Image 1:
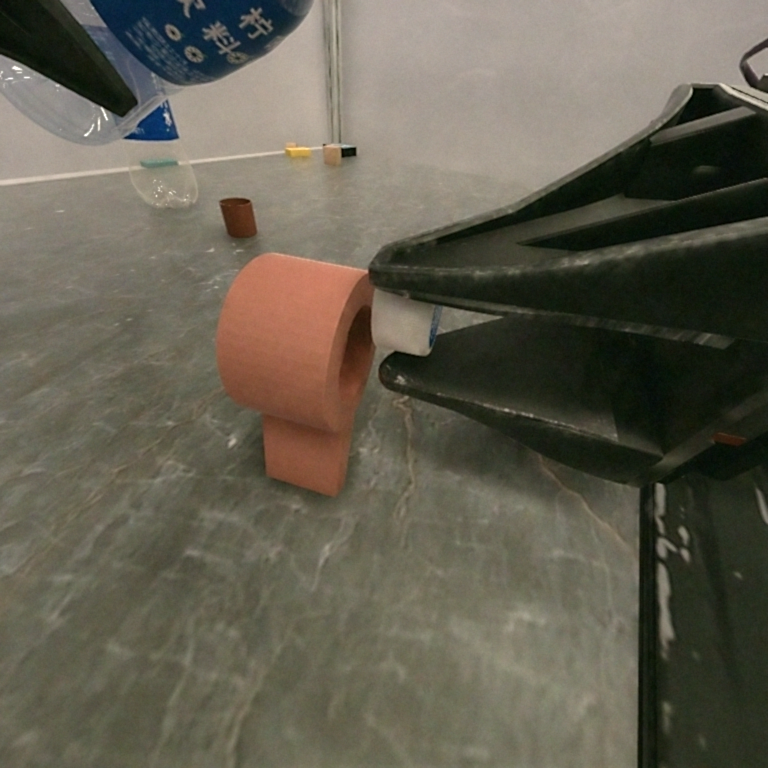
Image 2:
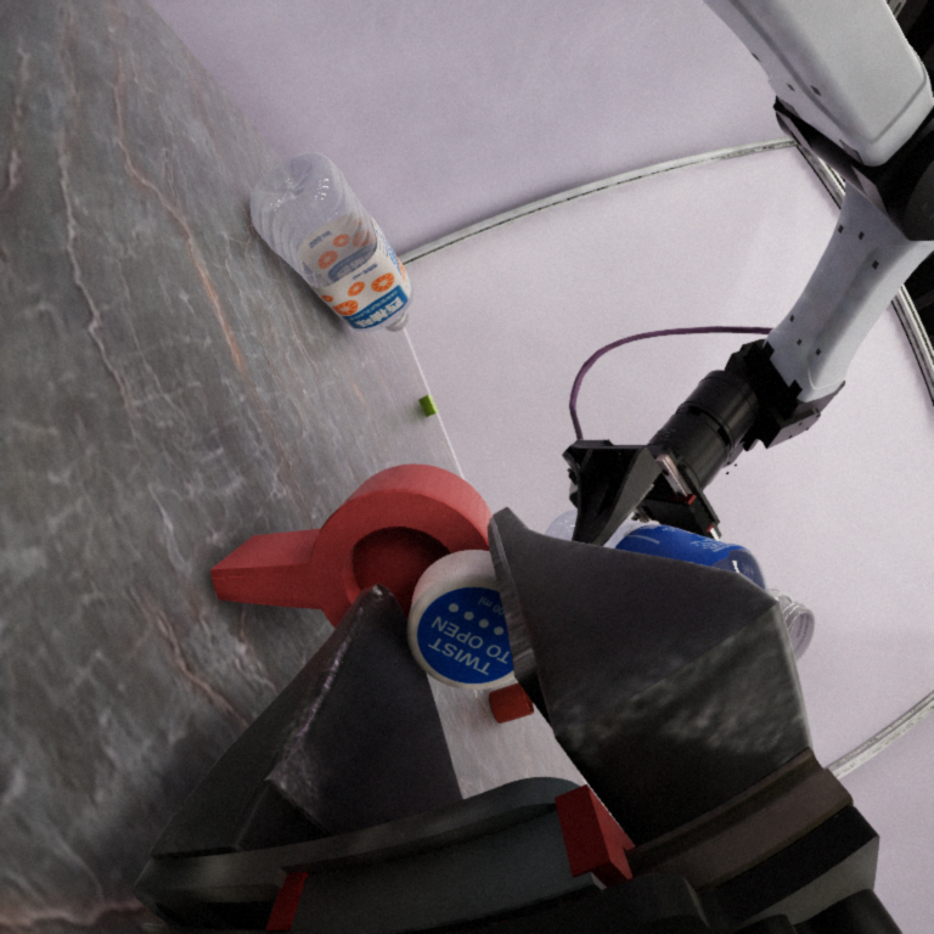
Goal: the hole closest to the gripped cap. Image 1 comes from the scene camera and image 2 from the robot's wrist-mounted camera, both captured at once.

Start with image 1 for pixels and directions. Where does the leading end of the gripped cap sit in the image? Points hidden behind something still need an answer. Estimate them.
(388, 297)
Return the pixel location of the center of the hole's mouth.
(357, 354)
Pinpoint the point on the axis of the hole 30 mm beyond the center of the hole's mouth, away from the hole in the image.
(451, 377)
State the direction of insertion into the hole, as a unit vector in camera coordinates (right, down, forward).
[-0.96, -0.24, 0.16]
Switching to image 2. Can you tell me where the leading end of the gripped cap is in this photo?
(474, 607)
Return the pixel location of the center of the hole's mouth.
(401, 583)
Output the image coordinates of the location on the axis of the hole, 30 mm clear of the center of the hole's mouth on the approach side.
(378, 647)
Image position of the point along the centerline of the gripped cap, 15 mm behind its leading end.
(473, 636)
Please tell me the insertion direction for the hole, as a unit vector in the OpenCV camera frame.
[0.04, -0.21, 0.98]
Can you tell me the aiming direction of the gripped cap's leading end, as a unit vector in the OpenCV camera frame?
[0.02, -0.16, 0.99]
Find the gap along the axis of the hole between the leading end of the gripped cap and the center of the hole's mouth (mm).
6 mm
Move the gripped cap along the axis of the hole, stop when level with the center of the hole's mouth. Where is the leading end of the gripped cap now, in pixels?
(474, 596)
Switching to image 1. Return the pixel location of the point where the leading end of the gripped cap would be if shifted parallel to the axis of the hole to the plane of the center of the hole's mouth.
(369, 293)
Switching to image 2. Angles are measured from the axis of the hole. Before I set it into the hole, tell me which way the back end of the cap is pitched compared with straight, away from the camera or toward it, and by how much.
Toward the camera by 3°
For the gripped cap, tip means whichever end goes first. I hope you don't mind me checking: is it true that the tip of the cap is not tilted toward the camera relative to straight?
Yes
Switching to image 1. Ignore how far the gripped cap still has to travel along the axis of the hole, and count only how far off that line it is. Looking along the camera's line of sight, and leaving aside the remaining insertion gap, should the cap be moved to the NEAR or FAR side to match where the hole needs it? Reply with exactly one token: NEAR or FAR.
FAR
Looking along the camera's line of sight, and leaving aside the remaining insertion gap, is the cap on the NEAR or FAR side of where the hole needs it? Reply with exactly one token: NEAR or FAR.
NEAR
